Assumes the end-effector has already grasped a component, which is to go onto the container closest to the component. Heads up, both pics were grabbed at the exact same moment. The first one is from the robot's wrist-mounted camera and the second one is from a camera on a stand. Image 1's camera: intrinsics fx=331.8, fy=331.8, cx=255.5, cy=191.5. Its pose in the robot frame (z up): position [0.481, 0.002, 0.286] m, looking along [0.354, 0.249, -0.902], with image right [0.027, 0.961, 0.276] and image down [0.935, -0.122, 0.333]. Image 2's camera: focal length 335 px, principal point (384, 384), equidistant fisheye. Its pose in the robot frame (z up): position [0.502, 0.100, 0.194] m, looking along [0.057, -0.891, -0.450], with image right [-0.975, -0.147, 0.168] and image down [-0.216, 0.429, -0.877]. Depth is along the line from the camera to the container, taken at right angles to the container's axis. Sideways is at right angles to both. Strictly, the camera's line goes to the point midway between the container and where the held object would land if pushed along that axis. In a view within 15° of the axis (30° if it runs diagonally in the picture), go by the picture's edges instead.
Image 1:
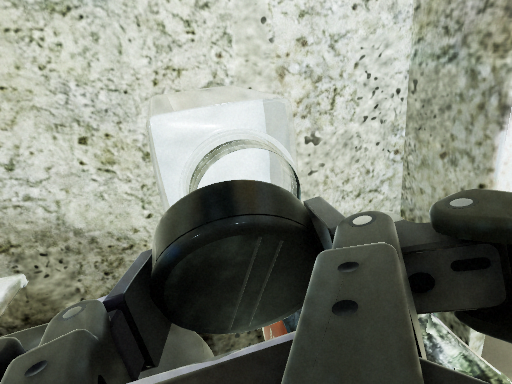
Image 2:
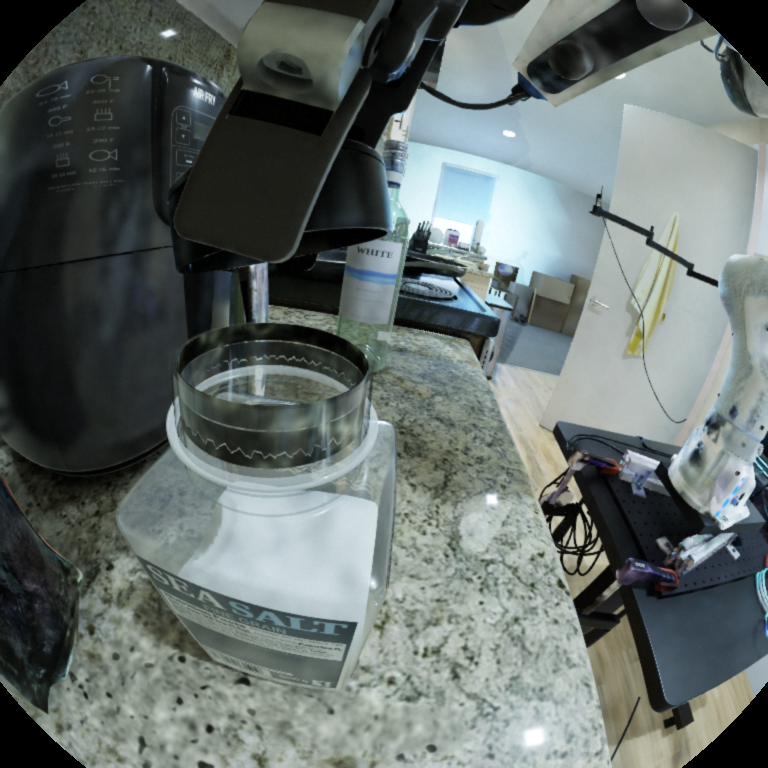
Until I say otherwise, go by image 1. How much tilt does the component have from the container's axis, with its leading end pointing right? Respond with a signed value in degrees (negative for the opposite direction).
12

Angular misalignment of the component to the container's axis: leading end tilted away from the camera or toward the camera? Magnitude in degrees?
toward, 15°

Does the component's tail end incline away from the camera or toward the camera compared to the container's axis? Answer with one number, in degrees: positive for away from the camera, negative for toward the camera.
15

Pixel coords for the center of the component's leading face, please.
(234, 241)

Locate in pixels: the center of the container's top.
(250, 202)

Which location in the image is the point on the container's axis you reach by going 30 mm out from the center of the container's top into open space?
(273, 234)

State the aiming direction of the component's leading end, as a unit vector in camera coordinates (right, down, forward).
[-0.18, -0.62, 0.76]

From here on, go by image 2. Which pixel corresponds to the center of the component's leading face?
(285, 250)

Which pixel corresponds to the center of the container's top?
(272, 353)

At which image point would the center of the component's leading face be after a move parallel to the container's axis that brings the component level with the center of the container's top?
(278, 335)

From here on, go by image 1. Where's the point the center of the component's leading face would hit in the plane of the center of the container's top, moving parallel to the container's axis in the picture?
(222, 215)

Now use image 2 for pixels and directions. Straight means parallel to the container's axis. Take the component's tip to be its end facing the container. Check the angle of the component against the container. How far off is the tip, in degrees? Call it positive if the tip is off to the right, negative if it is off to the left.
+14°

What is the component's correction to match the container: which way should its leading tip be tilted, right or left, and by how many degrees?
Left, 14 degrees
